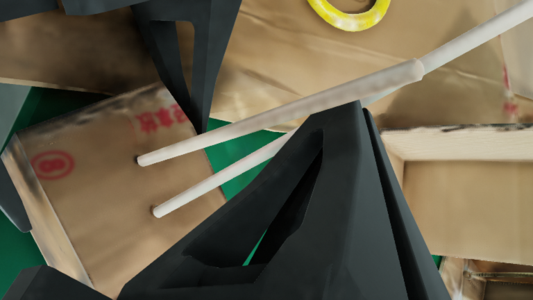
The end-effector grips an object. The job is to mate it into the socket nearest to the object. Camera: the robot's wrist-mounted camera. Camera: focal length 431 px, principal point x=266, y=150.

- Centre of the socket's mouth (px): x=156, y=210
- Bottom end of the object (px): x=156, y=213
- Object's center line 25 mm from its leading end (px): x=193, y=192
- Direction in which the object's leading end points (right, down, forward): [-0.72, 0.40, 0.56]
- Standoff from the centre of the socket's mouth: 4.3 mm
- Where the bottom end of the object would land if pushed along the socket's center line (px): x=152, y=213
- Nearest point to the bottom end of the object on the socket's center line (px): x=160, y=209
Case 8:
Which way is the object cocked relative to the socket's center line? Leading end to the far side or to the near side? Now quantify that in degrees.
15° to the near side
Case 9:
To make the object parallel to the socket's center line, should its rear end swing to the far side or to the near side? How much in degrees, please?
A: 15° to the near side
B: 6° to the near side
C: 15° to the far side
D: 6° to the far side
A
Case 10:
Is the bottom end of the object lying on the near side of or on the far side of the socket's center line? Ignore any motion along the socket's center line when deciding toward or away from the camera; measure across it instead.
Near side
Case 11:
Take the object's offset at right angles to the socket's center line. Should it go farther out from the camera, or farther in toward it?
Farther out from the camera, 1.6 mm.
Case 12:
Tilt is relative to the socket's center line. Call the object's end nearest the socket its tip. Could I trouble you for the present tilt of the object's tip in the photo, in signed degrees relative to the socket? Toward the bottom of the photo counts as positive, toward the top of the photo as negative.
+15°
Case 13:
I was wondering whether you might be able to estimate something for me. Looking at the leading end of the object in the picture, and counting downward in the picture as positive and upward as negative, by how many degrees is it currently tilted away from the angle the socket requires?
+15°
